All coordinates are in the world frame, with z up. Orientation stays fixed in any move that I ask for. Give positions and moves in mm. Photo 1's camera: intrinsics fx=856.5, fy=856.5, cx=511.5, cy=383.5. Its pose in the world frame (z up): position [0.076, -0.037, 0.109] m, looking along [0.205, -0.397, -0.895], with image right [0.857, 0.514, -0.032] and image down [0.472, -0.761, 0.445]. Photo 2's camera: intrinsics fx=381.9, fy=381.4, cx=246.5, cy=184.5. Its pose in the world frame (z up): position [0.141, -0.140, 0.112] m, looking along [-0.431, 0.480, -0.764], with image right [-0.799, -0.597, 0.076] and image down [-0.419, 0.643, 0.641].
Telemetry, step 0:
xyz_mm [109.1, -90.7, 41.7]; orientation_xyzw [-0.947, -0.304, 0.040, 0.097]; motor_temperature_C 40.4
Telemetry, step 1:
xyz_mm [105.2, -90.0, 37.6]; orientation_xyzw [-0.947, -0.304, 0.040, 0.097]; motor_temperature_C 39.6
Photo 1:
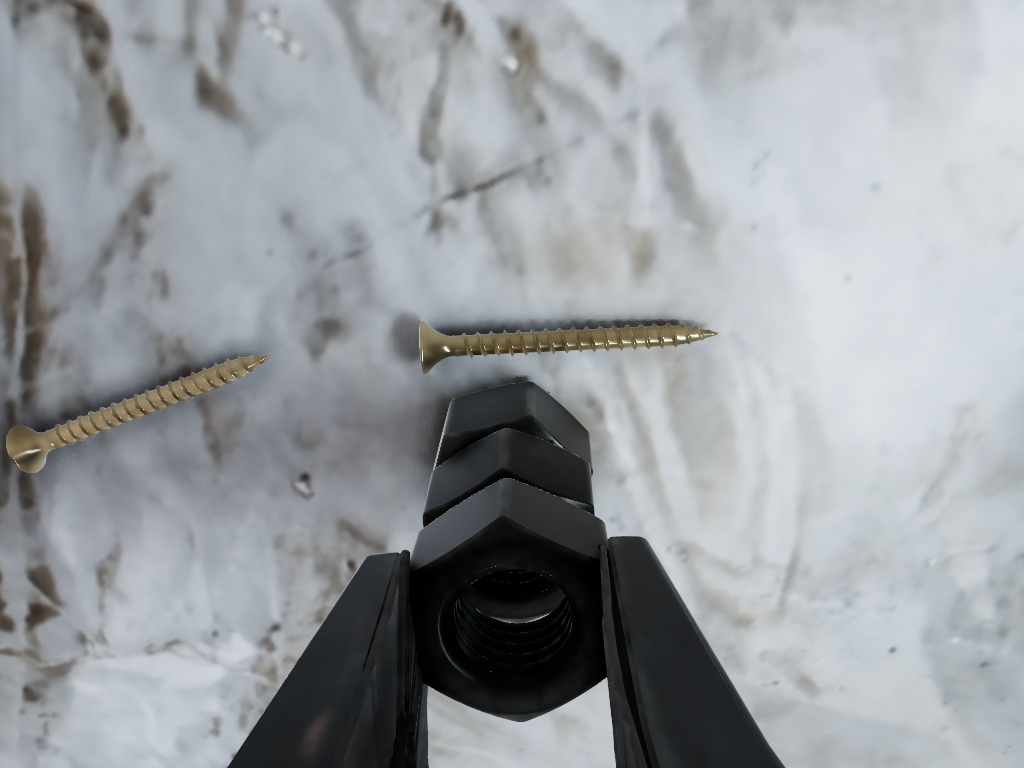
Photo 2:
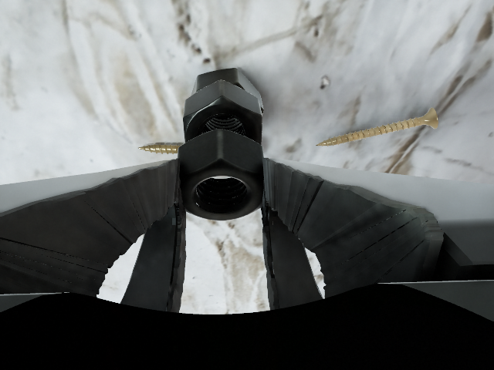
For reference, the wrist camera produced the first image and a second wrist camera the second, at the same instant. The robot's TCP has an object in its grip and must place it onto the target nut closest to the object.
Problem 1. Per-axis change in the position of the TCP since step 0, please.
[-3.9, 0.7, -4.1]
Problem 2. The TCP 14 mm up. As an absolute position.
[105.2, -90.0, 51.6]
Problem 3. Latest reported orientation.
[-0.947, -0.304, 0.040, 0.097]
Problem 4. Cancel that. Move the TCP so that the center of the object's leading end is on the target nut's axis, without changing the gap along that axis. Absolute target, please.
[106.0, -92.7, 37.6]
